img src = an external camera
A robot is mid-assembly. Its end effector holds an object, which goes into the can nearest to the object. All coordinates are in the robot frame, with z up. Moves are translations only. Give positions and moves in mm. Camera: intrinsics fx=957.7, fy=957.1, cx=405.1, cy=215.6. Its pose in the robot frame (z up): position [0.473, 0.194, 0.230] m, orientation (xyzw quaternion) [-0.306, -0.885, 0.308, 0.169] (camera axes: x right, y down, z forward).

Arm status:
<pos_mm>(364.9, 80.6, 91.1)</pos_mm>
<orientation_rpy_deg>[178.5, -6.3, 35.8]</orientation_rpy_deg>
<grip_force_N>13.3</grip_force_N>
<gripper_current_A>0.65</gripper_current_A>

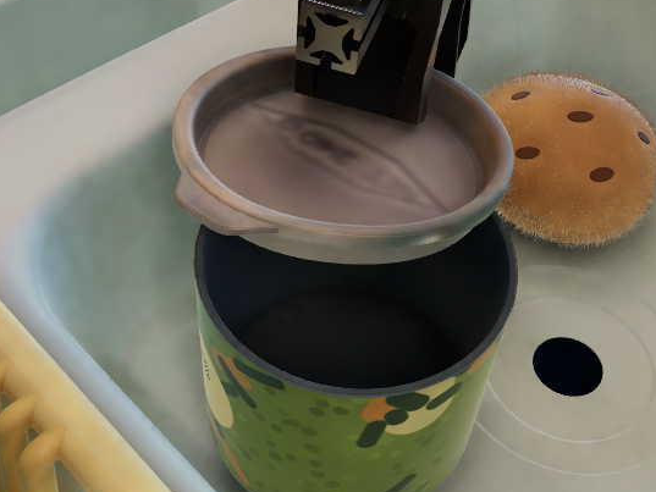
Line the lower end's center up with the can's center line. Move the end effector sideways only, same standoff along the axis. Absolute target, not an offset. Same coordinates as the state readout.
(369.9, 93.5, 91.1)
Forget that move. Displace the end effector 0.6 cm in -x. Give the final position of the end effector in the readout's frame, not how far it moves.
(358.9, 80.6, 91.1)
